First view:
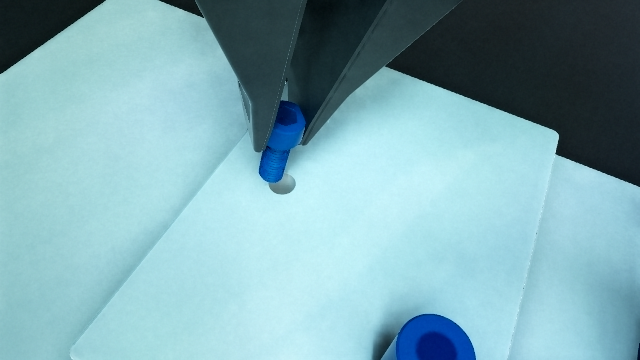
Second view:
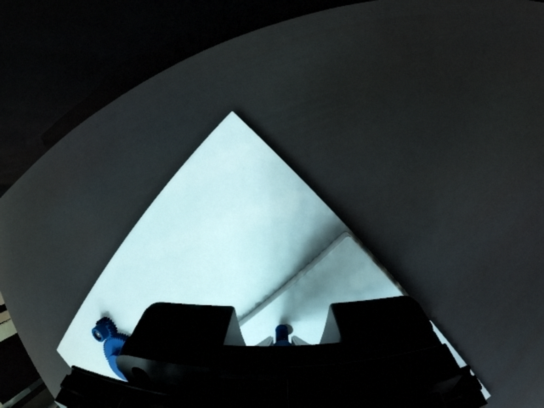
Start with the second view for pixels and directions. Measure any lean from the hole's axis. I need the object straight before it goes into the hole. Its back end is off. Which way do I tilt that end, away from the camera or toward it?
Toward the camera.
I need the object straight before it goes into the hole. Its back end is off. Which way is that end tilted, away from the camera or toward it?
Away from the camera.
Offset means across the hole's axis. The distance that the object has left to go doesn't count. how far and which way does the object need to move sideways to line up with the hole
3.5 mm right
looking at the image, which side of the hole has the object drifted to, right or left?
left
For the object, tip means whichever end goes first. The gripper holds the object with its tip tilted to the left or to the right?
The tip is tilted to the left.
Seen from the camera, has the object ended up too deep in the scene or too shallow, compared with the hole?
Too shallow
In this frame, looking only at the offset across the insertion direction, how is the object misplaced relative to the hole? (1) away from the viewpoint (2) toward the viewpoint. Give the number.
2
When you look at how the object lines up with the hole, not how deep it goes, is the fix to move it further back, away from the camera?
Yes
